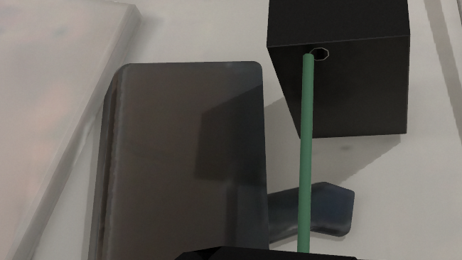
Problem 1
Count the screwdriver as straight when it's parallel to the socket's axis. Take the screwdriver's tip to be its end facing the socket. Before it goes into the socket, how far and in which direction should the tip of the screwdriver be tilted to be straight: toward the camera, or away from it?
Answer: 5° away from the camera
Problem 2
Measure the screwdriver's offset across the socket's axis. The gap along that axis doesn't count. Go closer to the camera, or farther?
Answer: Farther.
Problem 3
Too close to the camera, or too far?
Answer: Too close.
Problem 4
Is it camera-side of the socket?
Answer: Yes.
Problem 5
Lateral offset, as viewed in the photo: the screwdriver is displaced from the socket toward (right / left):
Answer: Left
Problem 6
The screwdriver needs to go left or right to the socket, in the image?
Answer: Right
